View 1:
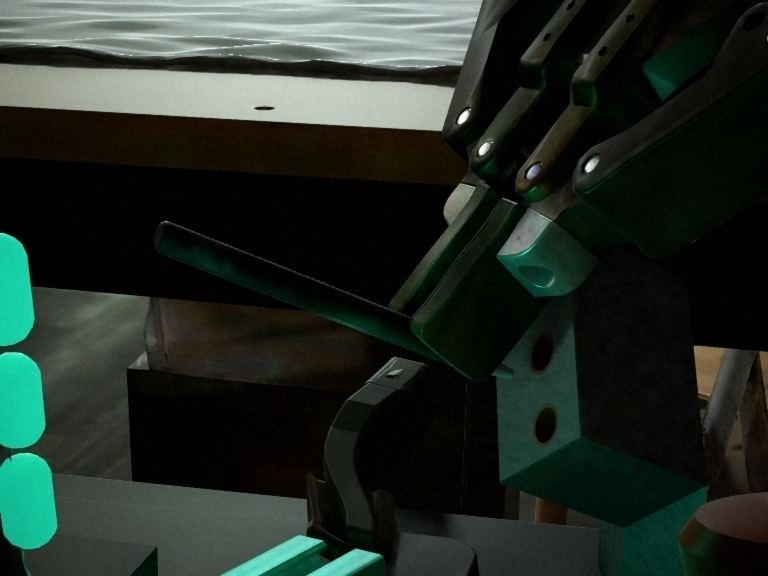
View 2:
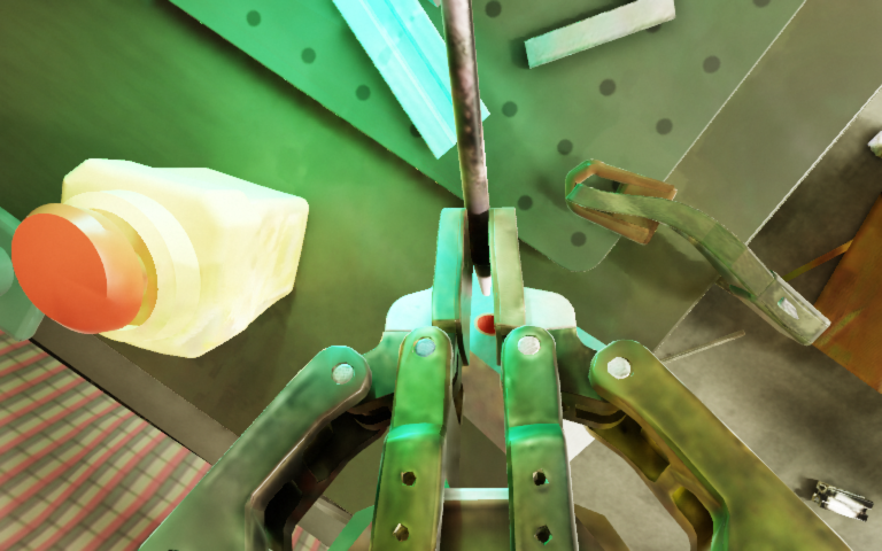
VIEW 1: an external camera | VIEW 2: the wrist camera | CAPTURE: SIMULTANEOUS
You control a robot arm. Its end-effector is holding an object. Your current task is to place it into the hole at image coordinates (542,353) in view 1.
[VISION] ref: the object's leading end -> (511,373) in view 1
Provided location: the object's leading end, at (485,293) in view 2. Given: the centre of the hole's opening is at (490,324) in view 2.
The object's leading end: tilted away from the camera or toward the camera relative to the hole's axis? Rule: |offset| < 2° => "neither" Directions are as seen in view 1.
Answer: neither

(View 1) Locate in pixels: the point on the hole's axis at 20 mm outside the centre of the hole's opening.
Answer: (476,326)

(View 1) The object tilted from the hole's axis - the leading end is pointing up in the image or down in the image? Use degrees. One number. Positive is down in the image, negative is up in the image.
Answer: -1

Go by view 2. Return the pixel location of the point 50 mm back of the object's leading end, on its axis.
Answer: (470,143)

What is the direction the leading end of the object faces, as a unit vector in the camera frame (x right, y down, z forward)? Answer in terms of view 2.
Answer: [0.13, 0.77, 0.62]

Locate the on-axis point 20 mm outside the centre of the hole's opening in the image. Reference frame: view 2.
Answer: (484,273)

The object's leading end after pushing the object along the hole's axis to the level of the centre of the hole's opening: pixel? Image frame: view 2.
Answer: (487,308)

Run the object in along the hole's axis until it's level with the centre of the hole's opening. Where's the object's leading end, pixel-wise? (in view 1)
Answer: (531,381)
